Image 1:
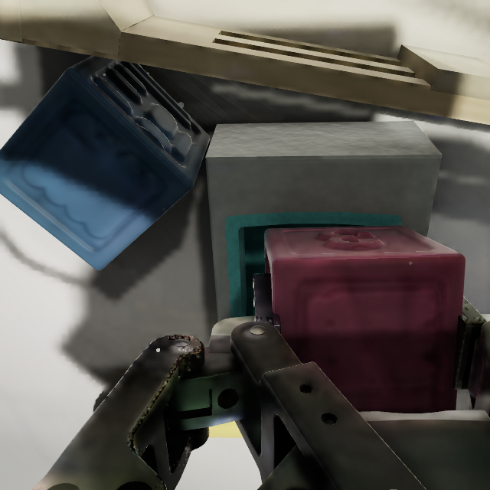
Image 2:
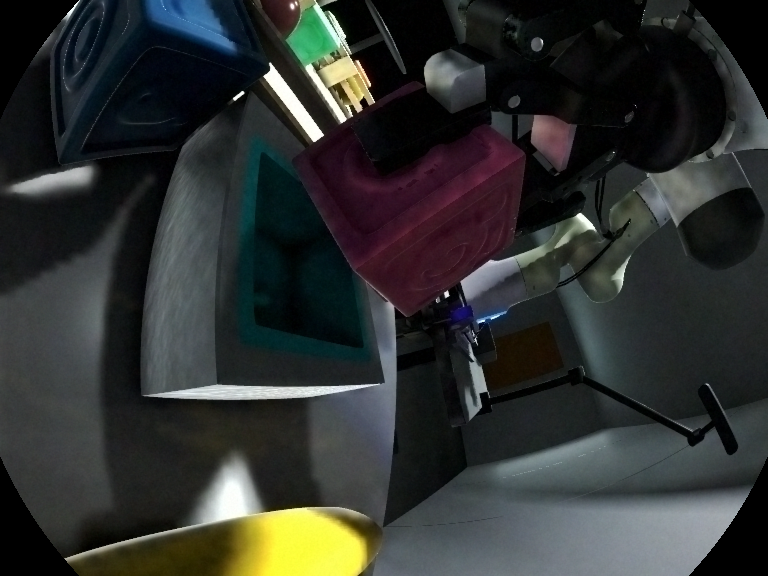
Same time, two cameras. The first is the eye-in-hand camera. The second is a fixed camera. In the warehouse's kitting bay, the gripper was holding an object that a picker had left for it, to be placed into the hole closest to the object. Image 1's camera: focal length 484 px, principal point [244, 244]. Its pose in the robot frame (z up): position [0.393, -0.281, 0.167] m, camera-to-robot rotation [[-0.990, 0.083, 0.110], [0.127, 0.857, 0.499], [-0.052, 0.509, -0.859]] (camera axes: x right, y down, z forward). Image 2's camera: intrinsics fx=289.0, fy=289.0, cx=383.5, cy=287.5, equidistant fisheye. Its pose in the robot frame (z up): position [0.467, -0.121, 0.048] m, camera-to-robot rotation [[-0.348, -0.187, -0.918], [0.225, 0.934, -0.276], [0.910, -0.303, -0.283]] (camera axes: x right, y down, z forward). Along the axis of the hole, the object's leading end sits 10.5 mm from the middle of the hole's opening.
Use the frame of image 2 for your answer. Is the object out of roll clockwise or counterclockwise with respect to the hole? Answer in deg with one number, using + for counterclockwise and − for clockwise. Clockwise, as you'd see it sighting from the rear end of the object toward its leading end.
+0.1

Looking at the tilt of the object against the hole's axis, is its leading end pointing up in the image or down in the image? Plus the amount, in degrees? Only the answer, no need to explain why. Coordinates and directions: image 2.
14.0 deg down

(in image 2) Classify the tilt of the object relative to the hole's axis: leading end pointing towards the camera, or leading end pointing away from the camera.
Towards

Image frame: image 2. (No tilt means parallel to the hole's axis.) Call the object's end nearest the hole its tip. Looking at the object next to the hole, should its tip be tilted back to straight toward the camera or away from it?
Its tip should be tilted back away from the camera.

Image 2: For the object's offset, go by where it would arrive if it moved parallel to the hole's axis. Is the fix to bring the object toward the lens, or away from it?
Toward the lens, 9 mm.

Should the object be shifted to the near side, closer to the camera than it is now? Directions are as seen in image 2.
Yes

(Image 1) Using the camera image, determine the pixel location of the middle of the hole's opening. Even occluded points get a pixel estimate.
[309, 286]

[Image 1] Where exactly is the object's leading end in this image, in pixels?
[333, 293]

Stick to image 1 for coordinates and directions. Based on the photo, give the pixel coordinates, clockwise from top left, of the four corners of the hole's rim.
[237, 224], [388, 223], [372, 341], [243, 340]

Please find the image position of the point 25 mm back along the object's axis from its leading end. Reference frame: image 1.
[346, 315]

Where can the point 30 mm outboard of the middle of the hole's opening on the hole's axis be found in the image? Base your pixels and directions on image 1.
[314, 335]

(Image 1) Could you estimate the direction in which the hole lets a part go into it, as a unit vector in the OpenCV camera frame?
[0.05, -0.51, 0.86]

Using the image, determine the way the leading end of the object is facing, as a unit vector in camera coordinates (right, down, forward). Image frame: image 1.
[0.00, -0.19, 0.98]

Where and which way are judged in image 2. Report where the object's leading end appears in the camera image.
[350, 243]

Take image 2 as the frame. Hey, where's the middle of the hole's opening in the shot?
[313, 255]

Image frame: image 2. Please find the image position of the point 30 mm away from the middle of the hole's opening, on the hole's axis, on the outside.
[396, 222]

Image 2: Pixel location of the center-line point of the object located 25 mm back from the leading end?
[408, 202]

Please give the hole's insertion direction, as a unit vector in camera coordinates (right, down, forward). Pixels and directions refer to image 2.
[-0.91, 0.30, 0.28]

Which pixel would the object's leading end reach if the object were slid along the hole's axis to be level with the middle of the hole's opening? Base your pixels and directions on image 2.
[325, 253]

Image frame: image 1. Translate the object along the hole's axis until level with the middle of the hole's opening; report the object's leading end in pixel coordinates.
[330, 278]

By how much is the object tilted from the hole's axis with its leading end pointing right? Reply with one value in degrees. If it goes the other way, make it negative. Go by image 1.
-6.6

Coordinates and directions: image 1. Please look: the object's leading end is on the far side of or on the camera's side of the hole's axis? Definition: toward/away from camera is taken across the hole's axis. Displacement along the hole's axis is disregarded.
Camera's side

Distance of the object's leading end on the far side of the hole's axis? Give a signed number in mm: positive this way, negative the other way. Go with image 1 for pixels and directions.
-3
